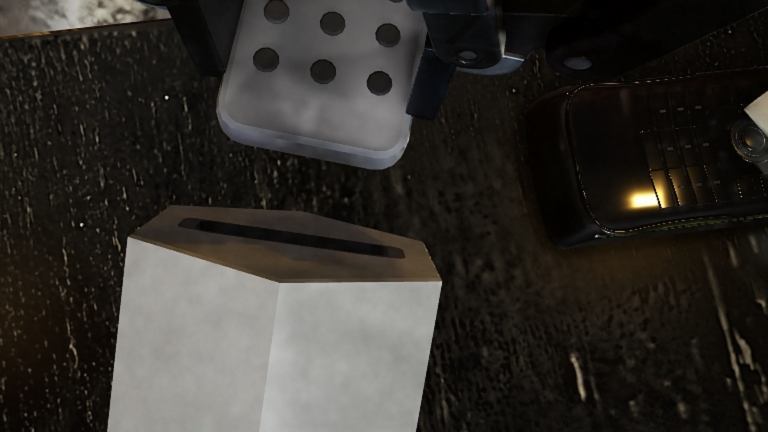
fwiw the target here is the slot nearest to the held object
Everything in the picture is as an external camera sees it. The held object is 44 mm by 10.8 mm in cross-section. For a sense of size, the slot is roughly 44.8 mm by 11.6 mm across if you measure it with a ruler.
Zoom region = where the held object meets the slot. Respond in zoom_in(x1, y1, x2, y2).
zoom_in(40, 0, 450, 410)
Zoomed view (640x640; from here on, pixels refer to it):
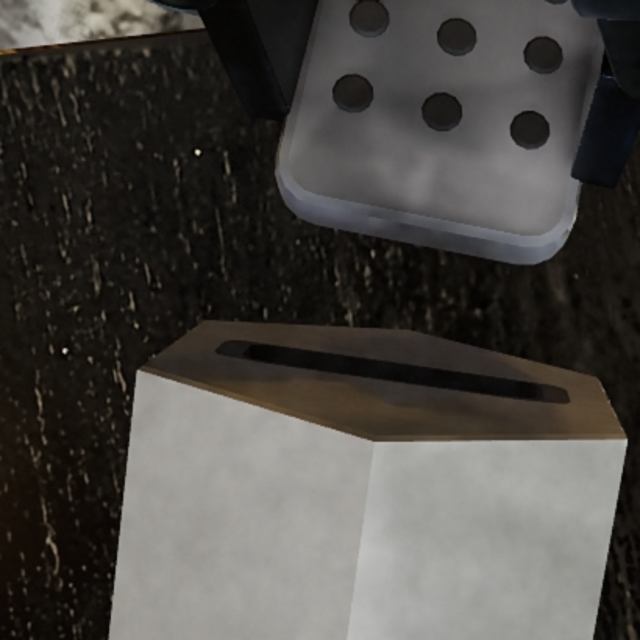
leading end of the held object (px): (417, 239)
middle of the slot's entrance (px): (396, 371)
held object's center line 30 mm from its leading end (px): (454, 52)
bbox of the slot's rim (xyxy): [242, 344, 543, 398]
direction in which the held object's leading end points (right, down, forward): [-0.16, 0.96, -0.23]
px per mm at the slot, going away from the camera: 1.4
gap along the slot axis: 20.4 mm
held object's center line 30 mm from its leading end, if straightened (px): (447, 29)
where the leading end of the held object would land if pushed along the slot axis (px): (398, 375)
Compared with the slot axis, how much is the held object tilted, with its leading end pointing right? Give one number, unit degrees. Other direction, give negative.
-3
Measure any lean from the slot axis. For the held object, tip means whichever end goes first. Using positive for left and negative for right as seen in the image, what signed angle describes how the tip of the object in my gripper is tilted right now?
3°
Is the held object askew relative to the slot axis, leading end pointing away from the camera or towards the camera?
towards
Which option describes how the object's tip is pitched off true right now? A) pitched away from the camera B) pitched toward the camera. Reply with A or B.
B
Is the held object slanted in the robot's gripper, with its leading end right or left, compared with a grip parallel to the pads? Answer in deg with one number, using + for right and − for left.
+2
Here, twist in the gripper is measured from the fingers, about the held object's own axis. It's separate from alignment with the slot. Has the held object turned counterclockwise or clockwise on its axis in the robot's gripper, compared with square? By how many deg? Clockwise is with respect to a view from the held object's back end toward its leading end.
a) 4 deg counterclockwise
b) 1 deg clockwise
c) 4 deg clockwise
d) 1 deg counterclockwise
a
